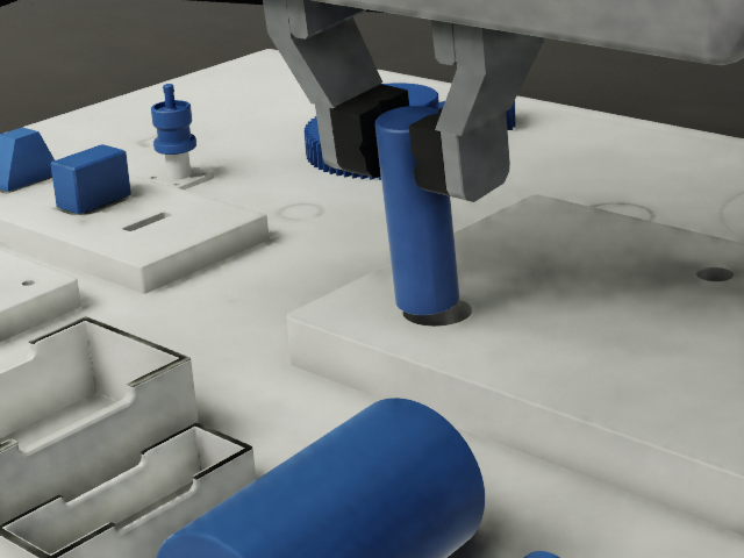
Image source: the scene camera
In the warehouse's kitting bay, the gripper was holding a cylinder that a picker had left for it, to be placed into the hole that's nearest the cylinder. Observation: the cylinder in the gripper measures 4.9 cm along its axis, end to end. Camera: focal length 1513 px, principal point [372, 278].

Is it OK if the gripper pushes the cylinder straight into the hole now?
Not yet. Swing the cylinder's rear end 3° right and 4° farther from the camera, pivoting on its leading end. Shift the cylinder 2 mm right and 2 mm farther from the camera. Then push it straight in.

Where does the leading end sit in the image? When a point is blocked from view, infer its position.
[427, 300]

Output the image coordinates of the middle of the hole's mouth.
[437, 310]

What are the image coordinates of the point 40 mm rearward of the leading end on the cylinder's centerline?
[411, 152]

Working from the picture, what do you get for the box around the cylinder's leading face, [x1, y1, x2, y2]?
[395, 285, 459, 316]

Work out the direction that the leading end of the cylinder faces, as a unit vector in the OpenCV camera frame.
[0.11, 0.88, 0.46]

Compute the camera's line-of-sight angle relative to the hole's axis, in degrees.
65°

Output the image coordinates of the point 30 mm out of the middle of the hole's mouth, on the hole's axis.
[432, 198]

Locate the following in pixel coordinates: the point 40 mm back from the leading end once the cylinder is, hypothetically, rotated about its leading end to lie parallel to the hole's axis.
[420, 148]
